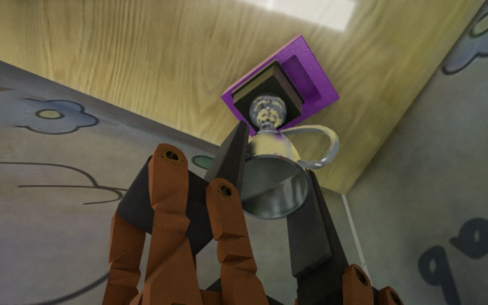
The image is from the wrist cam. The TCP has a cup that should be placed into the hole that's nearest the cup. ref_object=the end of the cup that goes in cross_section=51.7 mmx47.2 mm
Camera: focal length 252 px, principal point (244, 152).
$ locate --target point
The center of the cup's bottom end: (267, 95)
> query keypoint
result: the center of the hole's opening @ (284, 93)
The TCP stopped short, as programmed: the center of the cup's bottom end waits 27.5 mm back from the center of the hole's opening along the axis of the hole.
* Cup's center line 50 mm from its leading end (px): (266, 117)
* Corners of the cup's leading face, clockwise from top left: (231, 92), (276, 57), (304, 99), (260, 128)
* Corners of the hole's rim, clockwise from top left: (248, 88), (294, 53), (322, 97), (276, 127)
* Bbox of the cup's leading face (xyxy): [231, 57, 304, 128]
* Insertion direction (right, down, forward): [0.16, -0.46, 0.88]

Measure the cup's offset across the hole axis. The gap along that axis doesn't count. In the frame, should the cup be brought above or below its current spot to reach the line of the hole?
Below

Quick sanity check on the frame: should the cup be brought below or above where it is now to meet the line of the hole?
Below

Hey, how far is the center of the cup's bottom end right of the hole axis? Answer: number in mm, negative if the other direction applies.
-15.8

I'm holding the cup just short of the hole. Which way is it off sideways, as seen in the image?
Left.

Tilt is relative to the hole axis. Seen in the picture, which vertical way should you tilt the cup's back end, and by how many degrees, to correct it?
Up, 4°

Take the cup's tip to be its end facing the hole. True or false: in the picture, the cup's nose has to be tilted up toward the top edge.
False

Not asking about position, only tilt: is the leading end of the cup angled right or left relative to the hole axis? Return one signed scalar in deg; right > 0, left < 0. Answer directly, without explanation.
-4

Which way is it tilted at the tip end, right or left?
left
